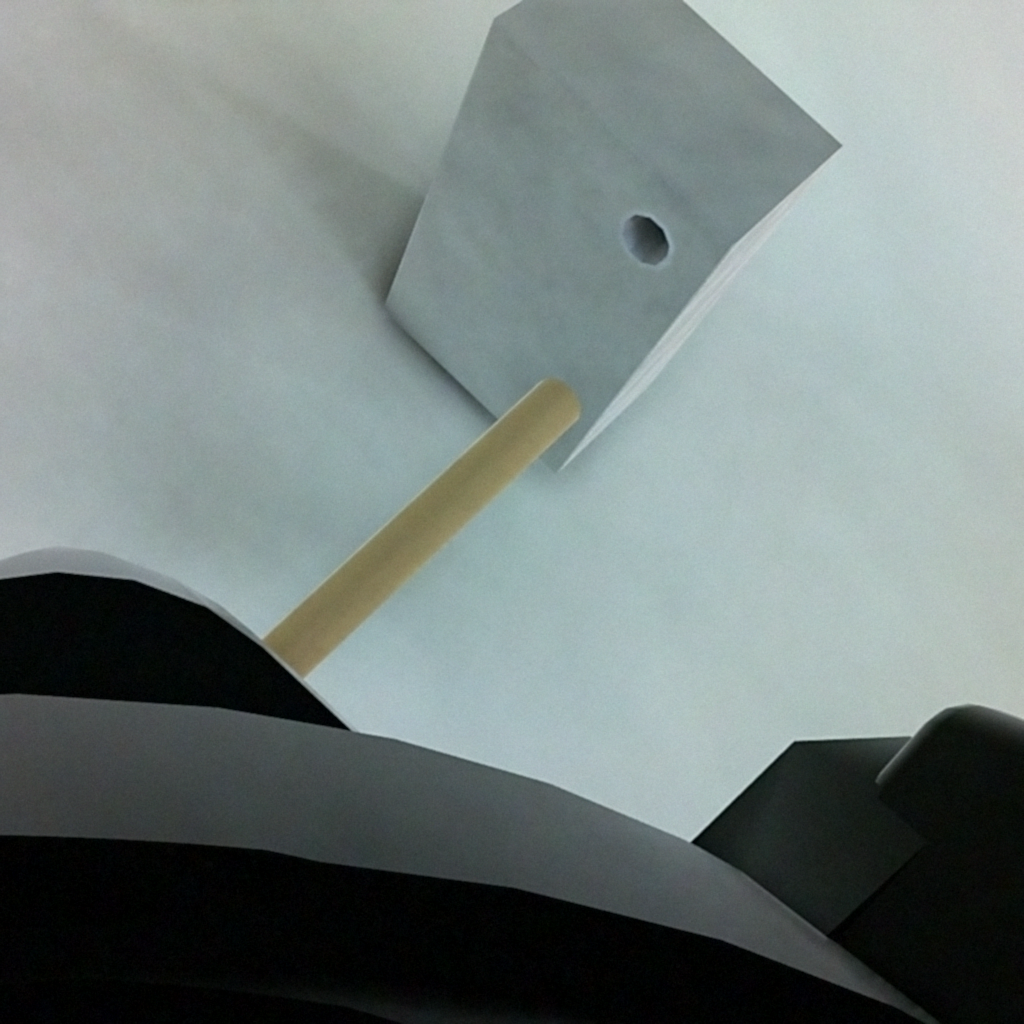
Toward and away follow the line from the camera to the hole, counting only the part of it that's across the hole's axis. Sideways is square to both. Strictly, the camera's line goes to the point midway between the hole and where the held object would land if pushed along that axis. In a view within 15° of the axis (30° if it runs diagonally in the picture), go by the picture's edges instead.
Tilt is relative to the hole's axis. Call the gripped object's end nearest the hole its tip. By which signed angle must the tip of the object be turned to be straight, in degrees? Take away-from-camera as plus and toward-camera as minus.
-3.2°

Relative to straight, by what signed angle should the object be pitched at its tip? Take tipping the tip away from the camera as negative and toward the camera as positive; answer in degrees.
+3.2°

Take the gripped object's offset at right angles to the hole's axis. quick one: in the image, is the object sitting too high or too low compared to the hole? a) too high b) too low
b

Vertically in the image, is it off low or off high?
Low
